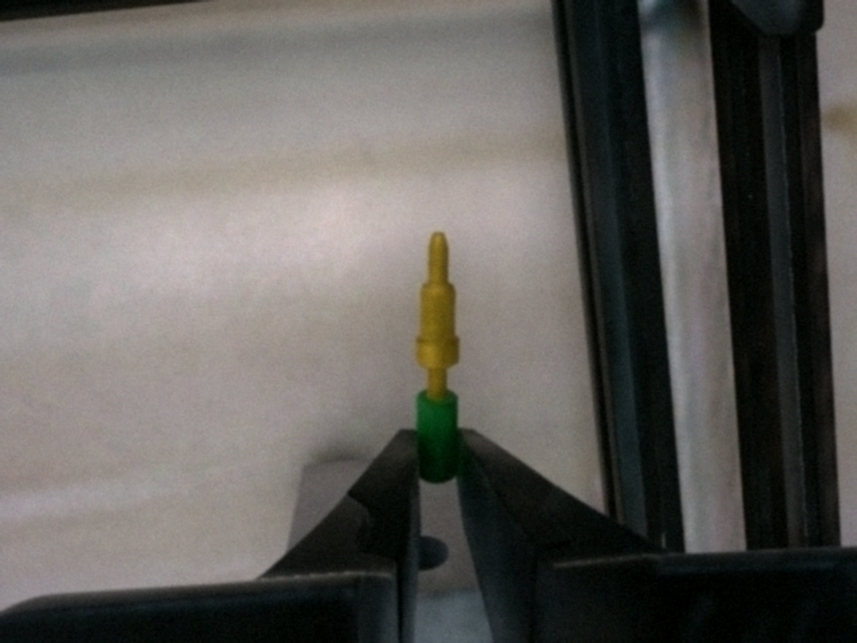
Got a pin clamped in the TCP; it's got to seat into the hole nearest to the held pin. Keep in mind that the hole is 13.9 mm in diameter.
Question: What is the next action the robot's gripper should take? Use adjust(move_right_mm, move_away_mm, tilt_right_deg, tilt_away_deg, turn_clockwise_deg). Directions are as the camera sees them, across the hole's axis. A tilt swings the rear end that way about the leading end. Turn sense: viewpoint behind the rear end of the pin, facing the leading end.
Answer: adjust(-4.2, -3.3, -1, 12, 0)
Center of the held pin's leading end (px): (436, 472)
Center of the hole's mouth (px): (419, 552)
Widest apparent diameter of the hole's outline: 60 px
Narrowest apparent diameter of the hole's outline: 35 px
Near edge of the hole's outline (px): (419, 571)
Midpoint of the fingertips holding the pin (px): (436, 453)
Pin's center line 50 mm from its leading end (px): (438, 262)
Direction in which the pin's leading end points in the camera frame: [0.00, 0.96, 0.29]
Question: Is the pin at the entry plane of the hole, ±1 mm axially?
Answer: No
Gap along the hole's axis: 17.6 mm
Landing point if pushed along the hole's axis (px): (437, 543)
